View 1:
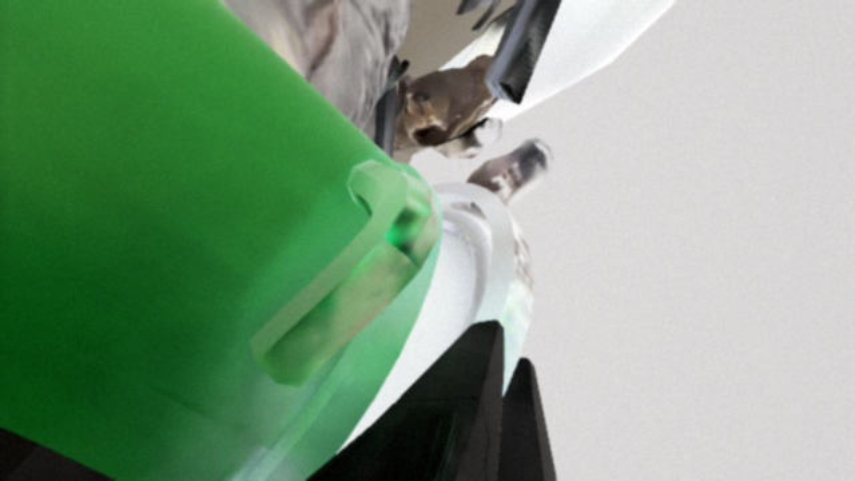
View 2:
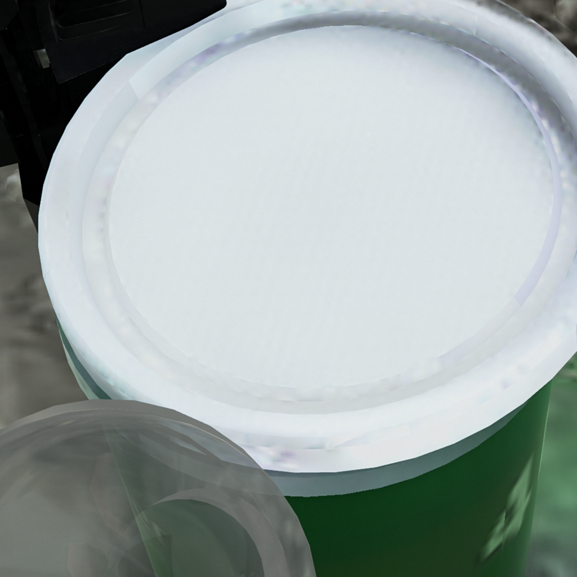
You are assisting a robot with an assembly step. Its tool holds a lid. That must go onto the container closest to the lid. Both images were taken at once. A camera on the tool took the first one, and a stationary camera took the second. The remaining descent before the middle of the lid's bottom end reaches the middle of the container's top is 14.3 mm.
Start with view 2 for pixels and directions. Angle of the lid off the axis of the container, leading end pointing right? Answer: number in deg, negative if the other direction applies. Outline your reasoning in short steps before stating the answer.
Leading end at (332, 217)
10 mm back along its center line: (329, 201)
If it were straight, that would be at (331, 199)
The difference has a component of 2.0 px left
At about 2.72 px/mm, that's 2.0 / 2.72 = 0.7 mm
Its tail end leans asin(0.7 / 10) = 4° that way, so its leading end points right
=> 4
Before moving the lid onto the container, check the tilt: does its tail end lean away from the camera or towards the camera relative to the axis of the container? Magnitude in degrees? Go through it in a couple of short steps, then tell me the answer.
If it were straight, the lid would be seen about 41° from end-on
It's seen about 36° from end-on
Its tail end leans 41 - 36 = 5° towards the camera, so its leading end points away from the camera
=> 5 degrees towards
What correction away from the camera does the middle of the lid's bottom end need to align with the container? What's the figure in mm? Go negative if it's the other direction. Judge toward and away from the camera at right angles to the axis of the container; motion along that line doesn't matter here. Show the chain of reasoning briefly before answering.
View 2: leading end at (332, 217), container at (312, 259)
View 1: leading end at (324, 320), container at (287, 324)
Let g be the gap along the axis, d the offset away from view 2's camera, and s the offset to the right in view 2
s ≈ 9.1 mm
In view 2 it looks 14.6 mm out along the axis: 0.64 g + 0.77 d - 0.01 s = 14.6
In view 1 it looks 14.1 mm out along the axis: 0.95 g + 0.28 d - 0.16 s = 14.1
Solving: g = 14.2 mm, d = 7.2 mm
=> -7.2
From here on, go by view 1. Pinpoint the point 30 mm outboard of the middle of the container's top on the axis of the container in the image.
(332, 354)
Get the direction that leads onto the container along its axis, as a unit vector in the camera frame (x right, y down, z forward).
[-0.64, -0.62, -0.45]
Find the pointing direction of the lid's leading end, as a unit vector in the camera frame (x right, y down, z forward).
[-0.57, -0.70, -0.44]
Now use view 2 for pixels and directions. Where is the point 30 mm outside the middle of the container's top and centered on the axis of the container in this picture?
(306, 206)
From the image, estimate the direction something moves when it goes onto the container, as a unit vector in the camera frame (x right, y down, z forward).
[0.07, 0.62, 0.78]
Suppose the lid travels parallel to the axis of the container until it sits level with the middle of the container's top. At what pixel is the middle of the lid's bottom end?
(334, 242)
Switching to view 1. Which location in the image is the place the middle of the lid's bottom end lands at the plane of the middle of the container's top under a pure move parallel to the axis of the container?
(302, 305)
